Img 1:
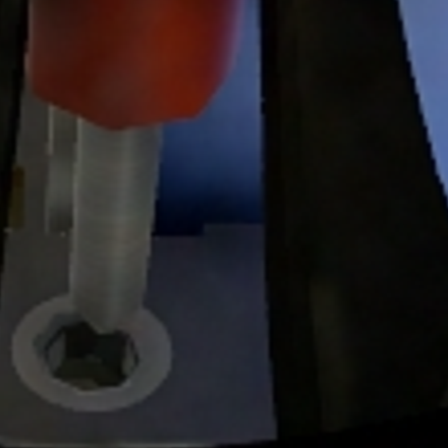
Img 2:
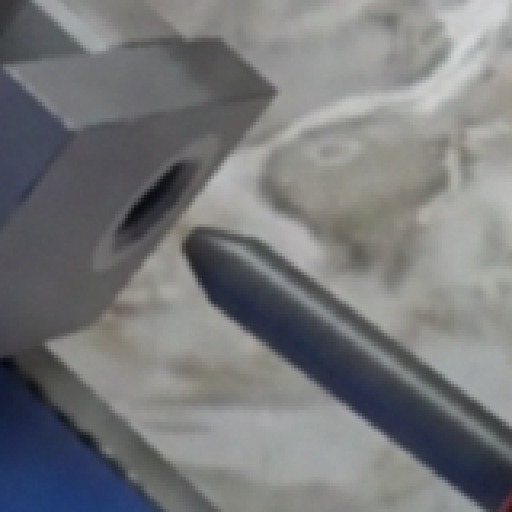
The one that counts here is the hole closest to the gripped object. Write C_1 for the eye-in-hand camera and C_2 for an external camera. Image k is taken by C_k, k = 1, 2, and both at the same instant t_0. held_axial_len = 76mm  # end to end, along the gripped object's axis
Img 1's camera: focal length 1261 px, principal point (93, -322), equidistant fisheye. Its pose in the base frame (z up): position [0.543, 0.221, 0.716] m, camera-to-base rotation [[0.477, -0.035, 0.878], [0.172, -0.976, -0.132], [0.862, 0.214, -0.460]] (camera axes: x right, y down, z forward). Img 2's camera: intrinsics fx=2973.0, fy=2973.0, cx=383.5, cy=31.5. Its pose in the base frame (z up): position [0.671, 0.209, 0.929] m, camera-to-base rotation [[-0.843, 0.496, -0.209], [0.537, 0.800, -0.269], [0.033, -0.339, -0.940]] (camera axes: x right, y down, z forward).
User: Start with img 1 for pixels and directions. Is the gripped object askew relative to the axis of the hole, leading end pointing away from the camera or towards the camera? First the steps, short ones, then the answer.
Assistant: If it were straight, the gripped object would be seen about 40° from end-on
It's seen about 35° from end-on
Its back end leans 40 - 35 = 5° towards the camera, so its leading end points away from the camera
Final answer: Away

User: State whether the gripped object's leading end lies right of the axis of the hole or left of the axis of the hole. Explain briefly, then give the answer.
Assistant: Leading end at (104, 322), hole at (91, 349)
Gap along the axis ≈ 4.6 mm
Pushed straight in, it lands at (102, 351)
Its miss has a component of 10.3 px right
Scale that way ≈ 10.04 px/mm
Offset = 10.3 / 10.04 = 1.0 mm
Final answer: Right

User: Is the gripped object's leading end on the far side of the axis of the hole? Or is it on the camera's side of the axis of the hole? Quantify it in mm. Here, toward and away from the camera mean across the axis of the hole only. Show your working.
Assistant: Img 1: leading end at (104, 322), hole at (91, 349)
Img 2: leading end at (189, 237), hole at (155, 202)
Let g be the gap along the axis, d the offset away from img 1's camera, and s the offset to the right in img 1
s ≈ 1.0 mm
In img 1 it looks 2.8 mm out along the axis: 0.63 g + 0.78 d = 2.8
In img 2 it looks 4.2 mm out along the axis: 0.97 g + 0.06 d - 0.22 s = 4.2
Solving: g = 4.6 mm, d = -0.1 mm
Final answer: 0.1 mm to the camera's side
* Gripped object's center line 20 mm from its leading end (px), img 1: (114, 195)
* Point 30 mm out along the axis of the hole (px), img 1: (107, 132)
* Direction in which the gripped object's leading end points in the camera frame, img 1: [-0.04, 0.90, 0.44]
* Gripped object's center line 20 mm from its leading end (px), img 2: (370, 373)
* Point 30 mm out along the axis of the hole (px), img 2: (406, 434)
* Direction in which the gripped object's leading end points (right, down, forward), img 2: [-0.79, -0.57, 0.23]
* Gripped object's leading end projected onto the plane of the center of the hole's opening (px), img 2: (152, 202)
